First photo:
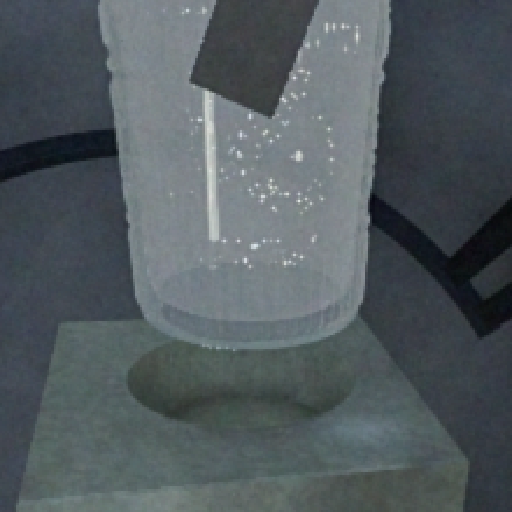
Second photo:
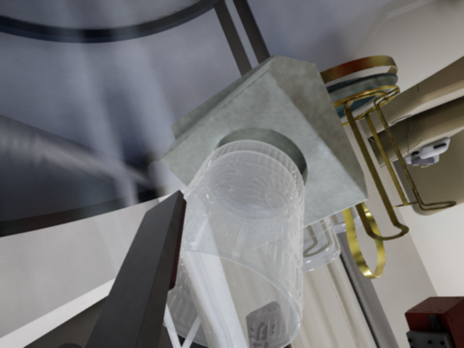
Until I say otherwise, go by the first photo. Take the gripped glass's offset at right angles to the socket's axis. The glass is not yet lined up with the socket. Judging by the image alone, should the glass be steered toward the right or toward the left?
Toward the left

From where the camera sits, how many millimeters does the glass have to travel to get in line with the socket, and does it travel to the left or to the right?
2.4 mm, to the left

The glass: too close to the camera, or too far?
Too far
